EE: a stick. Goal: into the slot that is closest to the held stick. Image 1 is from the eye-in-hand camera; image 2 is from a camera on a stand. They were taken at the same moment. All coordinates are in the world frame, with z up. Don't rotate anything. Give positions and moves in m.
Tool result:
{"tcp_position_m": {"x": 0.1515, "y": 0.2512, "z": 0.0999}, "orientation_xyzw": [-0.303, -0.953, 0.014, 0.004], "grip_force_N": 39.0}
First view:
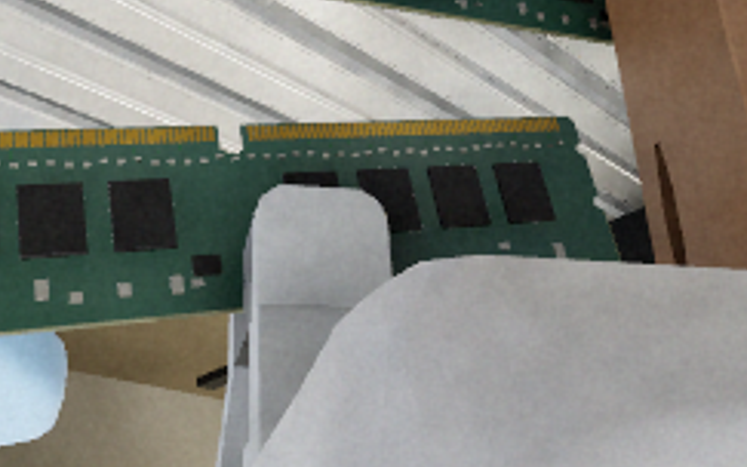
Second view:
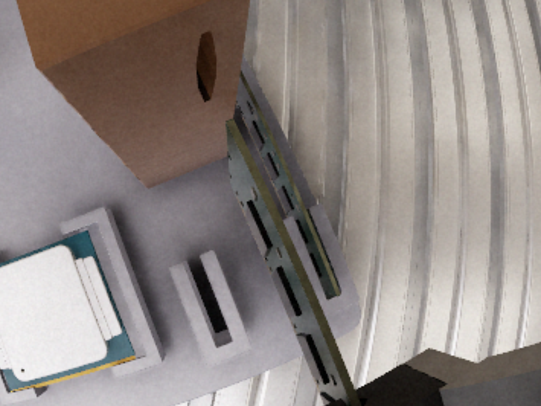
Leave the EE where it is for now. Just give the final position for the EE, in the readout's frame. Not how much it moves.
{"x": 0.1515, "y": 0.2512, "z": 0.0999}

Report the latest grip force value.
39.0 N
